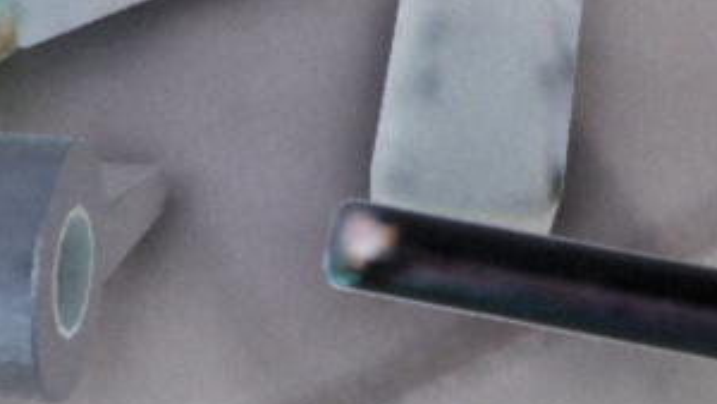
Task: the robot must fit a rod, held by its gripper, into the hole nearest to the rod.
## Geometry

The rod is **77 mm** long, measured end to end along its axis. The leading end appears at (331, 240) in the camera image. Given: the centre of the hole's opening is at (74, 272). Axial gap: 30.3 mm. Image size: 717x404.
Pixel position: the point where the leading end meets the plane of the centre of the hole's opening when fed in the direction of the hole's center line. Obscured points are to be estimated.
(65, 217)

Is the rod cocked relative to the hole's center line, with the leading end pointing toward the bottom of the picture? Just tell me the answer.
no

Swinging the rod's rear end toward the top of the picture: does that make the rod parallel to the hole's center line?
yes

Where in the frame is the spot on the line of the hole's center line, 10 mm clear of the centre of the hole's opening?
(155, 280)

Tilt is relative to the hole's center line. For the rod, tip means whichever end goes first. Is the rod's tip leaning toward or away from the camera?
It's leaning toward the camera.

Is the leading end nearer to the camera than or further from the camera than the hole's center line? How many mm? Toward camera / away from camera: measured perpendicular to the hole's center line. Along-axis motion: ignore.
nearer, 6.5 mm

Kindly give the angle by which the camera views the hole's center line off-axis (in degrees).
76°
